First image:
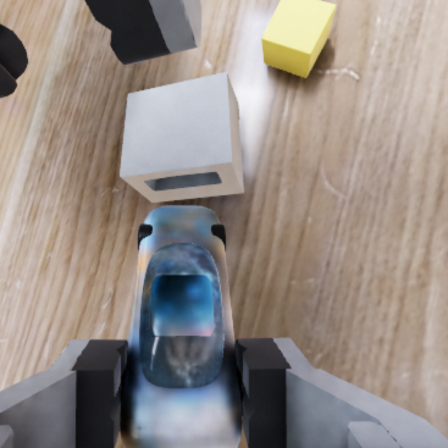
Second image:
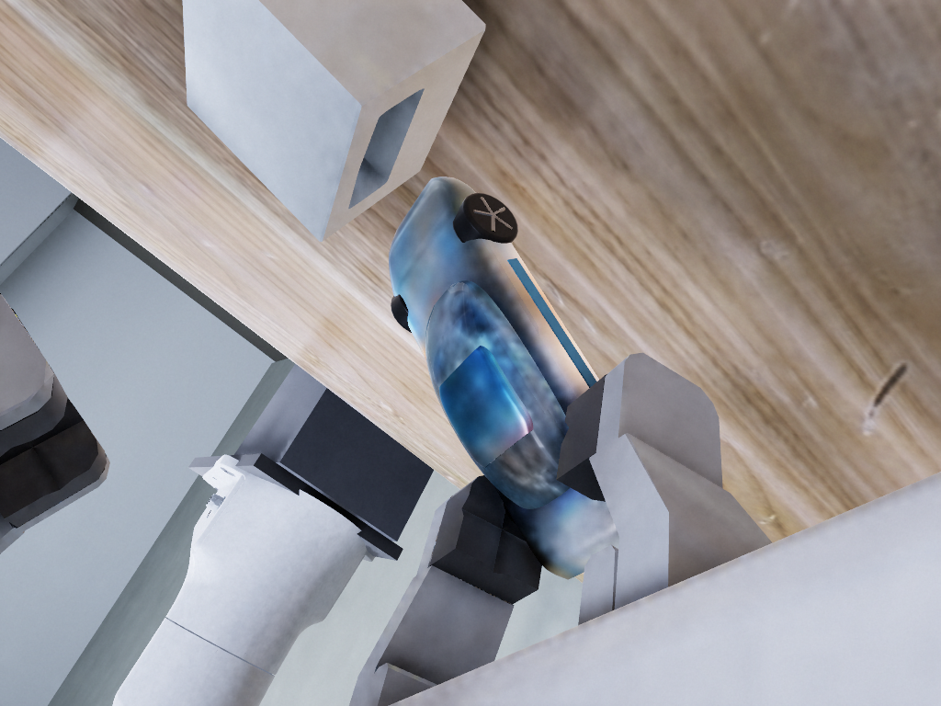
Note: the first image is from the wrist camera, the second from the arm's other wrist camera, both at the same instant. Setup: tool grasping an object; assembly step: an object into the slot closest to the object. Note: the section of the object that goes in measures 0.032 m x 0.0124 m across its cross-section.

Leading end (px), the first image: x=182, y=206
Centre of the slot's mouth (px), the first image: x=182, y=181
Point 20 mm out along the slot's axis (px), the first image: x=182, y=226
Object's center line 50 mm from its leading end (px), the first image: x=181, y=337
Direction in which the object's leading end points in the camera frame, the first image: [-0.01, -0.73, 0.69]
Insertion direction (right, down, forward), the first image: [0.01, -0.92, 0.39]
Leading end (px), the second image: x=413, y=206
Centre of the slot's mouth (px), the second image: x=382, y=154
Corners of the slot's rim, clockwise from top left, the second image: x=376, y=117, x=425, y=85, x=387, y=182, x=345, y=212
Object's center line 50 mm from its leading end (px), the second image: x=540, y=419
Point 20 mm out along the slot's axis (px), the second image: x=449, y=223
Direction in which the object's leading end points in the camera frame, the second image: [-0.48, -0.83, 0.28]
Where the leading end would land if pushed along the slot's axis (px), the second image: x=368, y=160
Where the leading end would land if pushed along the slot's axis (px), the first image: x=182, y=177
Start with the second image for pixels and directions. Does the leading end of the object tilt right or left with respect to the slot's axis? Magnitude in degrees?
Right, 12.0°
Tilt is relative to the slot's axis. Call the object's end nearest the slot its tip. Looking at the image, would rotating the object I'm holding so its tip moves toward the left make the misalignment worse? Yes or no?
No
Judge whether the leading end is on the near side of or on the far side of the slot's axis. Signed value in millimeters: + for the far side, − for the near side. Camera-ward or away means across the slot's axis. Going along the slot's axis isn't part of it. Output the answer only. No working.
-3.4
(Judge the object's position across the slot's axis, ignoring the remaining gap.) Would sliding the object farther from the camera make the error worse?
No
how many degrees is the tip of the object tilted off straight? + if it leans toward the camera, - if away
-16.9°
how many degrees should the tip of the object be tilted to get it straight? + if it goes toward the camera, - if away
+16.9°
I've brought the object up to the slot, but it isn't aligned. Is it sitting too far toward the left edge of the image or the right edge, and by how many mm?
The left edge, 2.9 mm
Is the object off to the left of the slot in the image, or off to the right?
It's off to the left.
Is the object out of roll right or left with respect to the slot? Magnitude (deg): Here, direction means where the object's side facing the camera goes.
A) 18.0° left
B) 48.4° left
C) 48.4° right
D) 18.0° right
D
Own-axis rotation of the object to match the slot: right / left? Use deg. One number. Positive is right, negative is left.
-18.0
